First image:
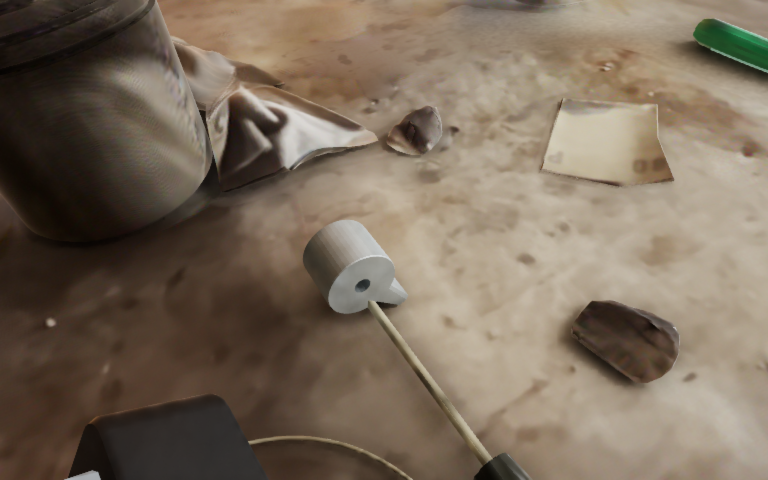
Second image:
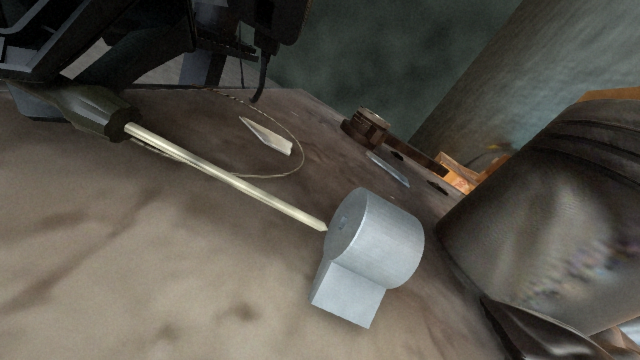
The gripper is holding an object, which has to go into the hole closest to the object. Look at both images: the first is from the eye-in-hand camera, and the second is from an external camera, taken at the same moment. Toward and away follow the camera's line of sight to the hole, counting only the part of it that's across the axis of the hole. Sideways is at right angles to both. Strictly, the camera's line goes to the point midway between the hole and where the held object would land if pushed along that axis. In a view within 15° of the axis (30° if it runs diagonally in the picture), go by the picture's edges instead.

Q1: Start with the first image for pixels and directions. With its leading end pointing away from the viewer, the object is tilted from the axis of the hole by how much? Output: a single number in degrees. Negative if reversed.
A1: +0.4

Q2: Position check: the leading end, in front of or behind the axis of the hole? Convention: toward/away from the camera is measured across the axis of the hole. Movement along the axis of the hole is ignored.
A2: Behind

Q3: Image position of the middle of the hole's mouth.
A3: (362, 285)

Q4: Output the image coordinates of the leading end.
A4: (368, 300)

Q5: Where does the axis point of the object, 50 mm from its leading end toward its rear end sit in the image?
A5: (437, 393)

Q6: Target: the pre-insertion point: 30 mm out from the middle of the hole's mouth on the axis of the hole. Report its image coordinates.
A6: (400, 338)

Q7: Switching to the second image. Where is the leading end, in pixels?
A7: (328, 230)

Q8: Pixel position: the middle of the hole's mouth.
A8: (343, 221)

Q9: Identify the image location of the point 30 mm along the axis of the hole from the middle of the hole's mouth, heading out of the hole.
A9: (274, 185)

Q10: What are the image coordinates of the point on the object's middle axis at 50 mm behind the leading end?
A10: (210, 169)

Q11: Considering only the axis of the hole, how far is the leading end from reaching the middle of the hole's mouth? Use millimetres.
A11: 2.8 mm

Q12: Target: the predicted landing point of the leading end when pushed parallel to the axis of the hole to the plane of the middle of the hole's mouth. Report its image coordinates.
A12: (334, 233)

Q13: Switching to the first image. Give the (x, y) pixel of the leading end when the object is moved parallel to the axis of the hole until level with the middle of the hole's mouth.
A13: (364, 295)

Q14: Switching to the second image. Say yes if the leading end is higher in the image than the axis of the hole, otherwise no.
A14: No

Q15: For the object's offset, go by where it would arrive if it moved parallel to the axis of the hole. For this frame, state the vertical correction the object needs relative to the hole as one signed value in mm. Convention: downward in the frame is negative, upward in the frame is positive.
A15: +5.6 mm

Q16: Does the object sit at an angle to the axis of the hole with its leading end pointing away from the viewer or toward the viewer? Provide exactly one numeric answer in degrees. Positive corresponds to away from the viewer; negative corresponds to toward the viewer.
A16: +0.9
